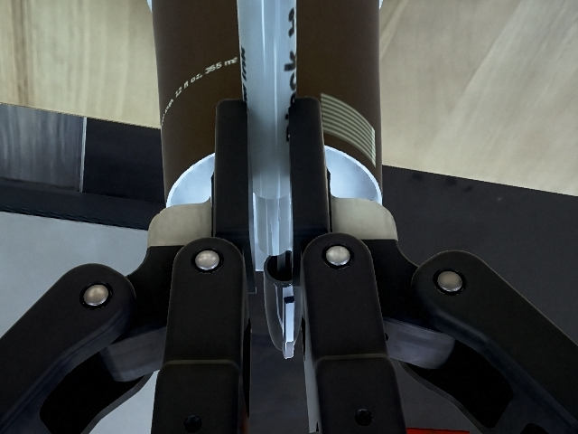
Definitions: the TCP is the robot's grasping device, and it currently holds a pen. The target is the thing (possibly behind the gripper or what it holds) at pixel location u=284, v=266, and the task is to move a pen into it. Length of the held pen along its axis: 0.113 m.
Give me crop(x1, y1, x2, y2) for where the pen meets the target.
crop(210, 130, 390, 310)
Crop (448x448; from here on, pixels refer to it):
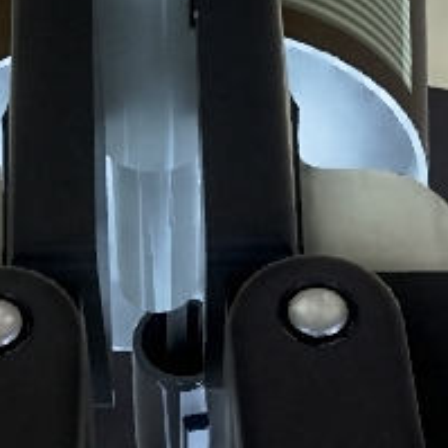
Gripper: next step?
Move the pen 2.9 mm to the right and 1.6 mm further from the camera. Then guide it straight in.
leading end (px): [158, 279]
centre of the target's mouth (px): [183, 339]
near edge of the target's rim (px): [184, 376]
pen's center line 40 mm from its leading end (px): [150, 32]
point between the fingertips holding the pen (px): [149, 2]
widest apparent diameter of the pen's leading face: 81 px
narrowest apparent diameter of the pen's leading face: 66 px
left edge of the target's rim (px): [140, 339]
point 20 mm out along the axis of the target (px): [184, 239]
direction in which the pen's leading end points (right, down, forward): [0.00, 0.60, 0.80]
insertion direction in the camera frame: [-0.01, 0.60, 0.80]
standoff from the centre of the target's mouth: 14.7 mm
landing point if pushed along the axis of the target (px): [159, 350]
